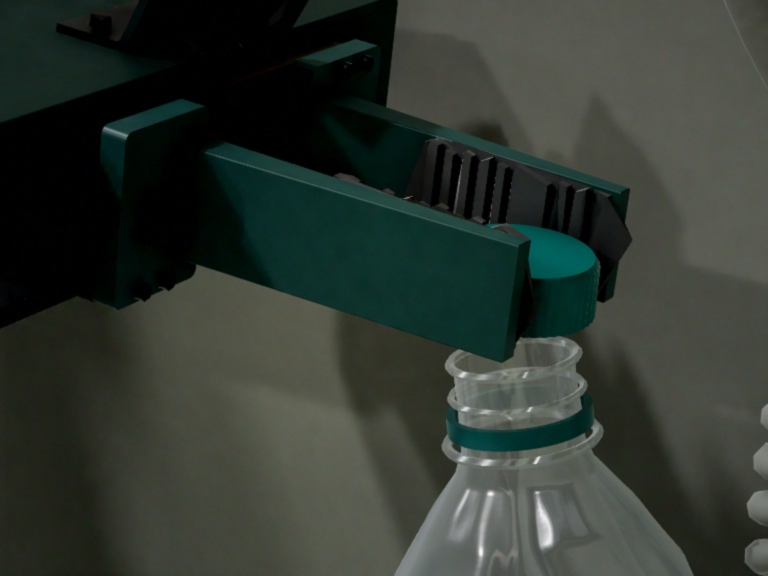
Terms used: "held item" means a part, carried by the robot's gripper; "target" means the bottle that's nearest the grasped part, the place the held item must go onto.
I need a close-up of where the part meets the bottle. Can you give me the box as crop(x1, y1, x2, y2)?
crop(400, 210, 680, 490)
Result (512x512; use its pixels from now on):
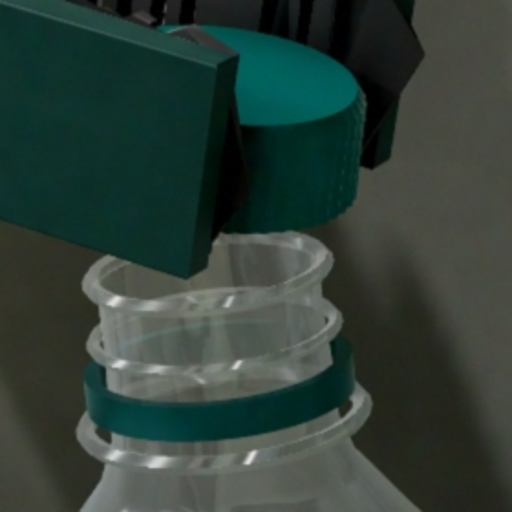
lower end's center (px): (211, 175)
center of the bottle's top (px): (206, 263)
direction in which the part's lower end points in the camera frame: [-0.09, 0.92, 0.38]
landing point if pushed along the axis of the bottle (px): (221, 264)
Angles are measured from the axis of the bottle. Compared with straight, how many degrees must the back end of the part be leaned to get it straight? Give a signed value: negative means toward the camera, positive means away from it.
+7.1°
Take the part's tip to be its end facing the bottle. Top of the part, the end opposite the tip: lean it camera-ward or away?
Away
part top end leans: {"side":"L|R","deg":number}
{"side":"R","deg":12.2}
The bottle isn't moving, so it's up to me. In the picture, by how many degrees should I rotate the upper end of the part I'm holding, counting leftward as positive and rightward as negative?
12.2°
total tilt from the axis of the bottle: 14.1°
